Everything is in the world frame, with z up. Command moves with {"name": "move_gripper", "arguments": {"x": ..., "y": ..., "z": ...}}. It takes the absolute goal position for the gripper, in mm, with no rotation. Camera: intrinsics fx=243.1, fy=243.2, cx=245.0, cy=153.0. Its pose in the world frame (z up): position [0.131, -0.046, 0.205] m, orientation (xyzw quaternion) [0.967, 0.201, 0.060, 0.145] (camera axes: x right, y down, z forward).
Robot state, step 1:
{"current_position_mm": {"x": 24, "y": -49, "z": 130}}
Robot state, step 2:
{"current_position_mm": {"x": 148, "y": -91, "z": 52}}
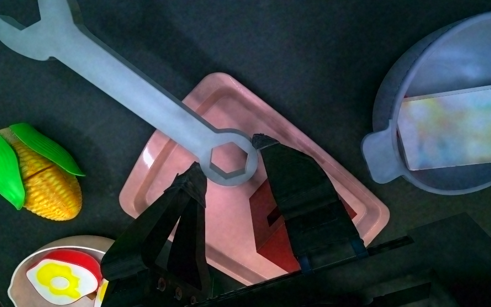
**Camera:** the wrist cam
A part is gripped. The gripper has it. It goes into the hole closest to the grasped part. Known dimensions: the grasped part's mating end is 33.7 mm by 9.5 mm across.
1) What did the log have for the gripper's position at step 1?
{"x": 24, "y": -49, "z": 130}
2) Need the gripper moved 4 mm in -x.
{"name": "move_gripper", "arguments": {"x": 144, "y": -91, "z": 52}}
